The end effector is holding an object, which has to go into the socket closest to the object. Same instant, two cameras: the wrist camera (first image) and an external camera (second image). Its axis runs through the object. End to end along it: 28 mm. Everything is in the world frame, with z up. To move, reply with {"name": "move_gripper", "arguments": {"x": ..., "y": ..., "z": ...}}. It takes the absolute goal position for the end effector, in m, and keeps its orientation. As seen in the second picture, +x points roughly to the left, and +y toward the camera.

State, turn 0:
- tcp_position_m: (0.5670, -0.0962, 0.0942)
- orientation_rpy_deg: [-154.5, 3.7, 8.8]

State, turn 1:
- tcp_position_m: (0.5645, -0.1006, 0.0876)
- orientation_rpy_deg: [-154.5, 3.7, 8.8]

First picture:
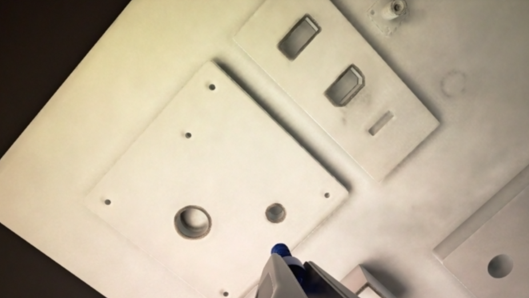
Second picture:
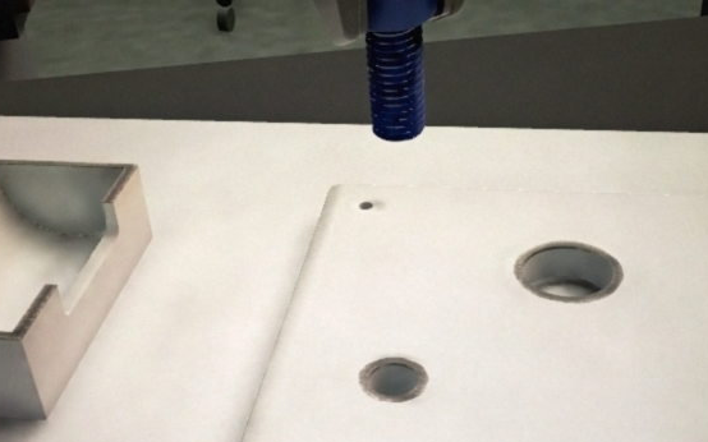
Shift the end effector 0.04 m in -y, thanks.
{"name": "move_gripper", "arguments": {"x": 0.5645, "y": -0.1406, "z": 0.0876}}
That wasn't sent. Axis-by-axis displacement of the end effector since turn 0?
(-0.0025, -0.0044, -0.0066)
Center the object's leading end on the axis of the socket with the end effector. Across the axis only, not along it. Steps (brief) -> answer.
Now at (0.5645, -0.1006, 0.0876)
Move by (0.0022, -0.0040, 0.0000)
x: 0.5645 + 0.0022 = 0.5667
y: -0.1006 - 0.0040 = -0.1046
z: 0.0876 + 0.0000 = 0.0876
Answer: {"name": "move_gripper", "arguments": {"x": 0.5667, "y": -0.1046, "z": 0.0876}}
